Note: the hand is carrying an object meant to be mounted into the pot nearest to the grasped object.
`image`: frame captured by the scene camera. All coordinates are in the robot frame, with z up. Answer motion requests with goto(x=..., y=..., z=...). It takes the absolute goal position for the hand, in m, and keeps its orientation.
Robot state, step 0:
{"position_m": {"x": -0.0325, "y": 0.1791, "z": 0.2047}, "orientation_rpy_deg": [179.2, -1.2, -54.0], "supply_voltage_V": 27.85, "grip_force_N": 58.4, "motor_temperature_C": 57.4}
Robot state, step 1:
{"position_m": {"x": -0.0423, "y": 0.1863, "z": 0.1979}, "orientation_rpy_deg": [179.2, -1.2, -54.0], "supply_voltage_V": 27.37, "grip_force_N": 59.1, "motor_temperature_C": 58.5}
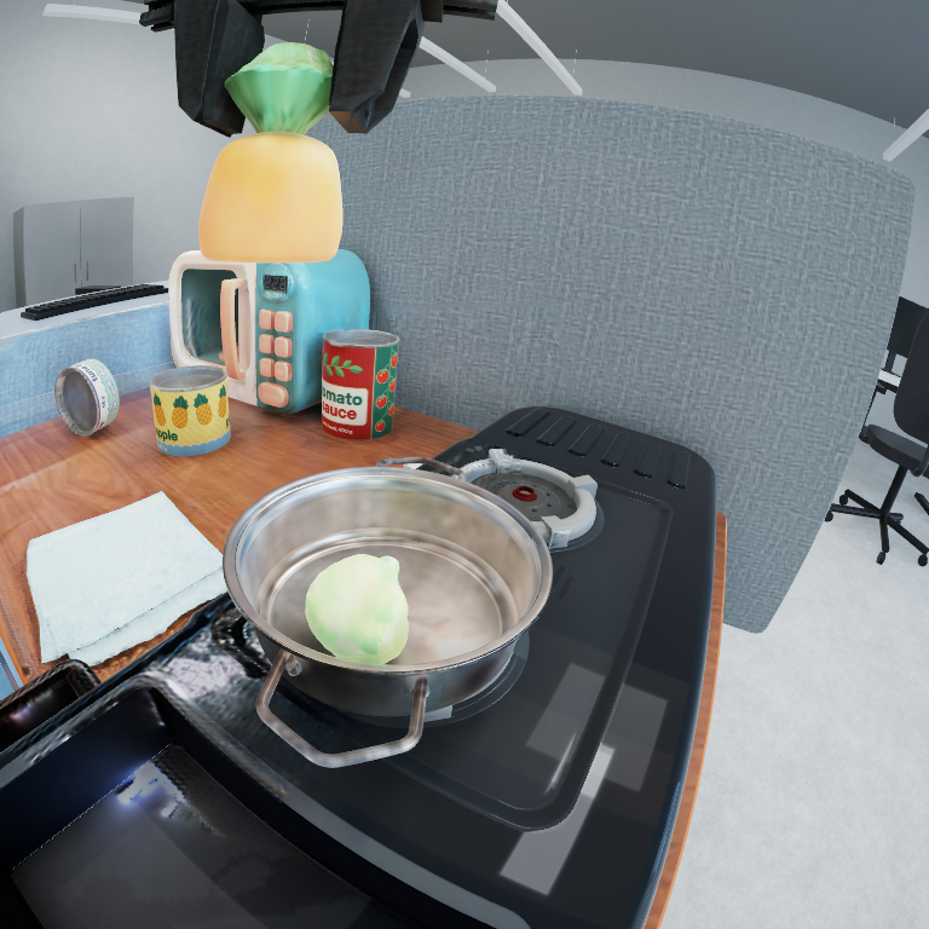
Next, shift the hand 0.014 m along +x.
goto(x=-0.0283, y=0.1863, z=0.1979)
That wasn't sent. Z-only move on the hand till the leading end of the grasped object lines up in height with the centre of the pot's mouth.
goto(x=-0.0423, y=0.1863, z=0.1185)
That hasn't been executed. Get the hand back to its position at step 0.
goto(x=-0.0325, y=0.1791, z=0.2047)
